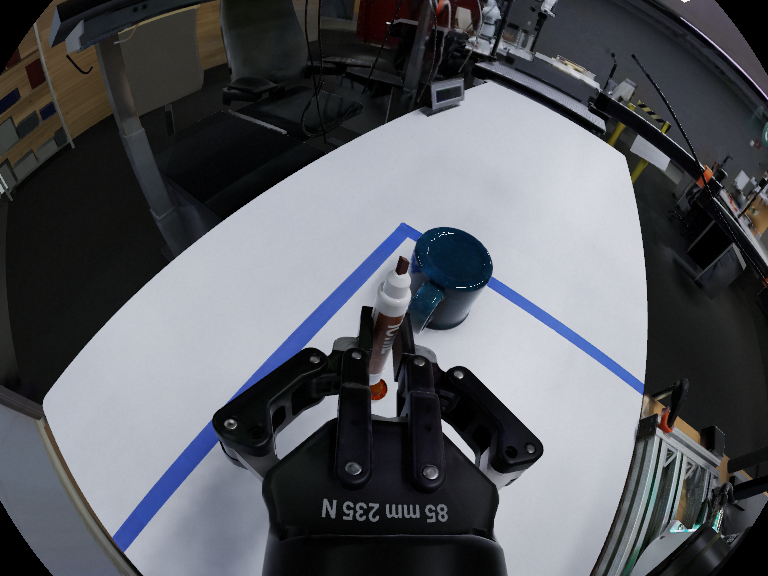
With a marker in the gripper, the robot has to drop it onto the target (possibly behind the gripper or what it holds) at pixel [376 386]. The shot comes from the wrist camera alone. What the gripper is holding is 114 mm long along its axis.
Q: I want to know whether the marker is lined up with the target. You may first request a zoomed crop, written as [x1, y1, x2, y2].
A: [310, 330, 410, 430]
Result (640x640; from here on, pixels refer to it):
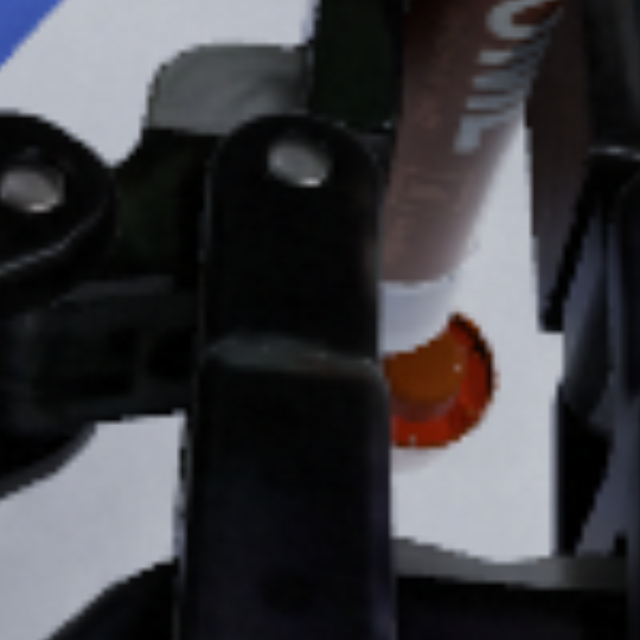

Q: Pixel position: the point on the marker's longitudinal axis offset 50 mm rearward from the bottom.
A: (454, 44)

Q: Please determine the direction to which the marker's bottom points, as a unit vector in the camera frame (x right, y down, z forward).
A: [-0.18, 0.68, 0.71]

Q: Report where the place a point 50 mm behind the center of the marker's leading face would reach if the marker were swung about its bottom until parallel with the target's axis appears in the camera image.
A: (426, 120)

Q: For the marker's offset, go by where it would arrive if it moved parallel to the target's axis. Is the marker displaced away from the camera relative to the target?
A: Yes

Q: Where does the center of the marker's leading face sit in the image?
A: (379, 285)

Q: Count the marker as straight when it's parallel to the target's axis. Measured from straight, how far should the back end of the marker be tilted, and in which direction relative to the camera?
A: 10°, toward the camera

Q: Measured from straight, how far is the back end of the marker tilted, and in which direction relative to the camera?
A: 10°, away from the camera

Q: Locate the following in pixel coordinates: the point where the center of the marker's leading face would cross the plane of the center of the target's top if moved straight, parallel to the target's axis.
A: (375, 296)

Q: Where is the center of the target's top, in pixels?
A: (423, 361)

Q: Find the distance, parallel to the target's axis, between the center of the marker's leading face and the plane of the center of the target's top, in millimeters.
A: Unclear from this far: probably 0 to 9 mm. A closer look would settle it.
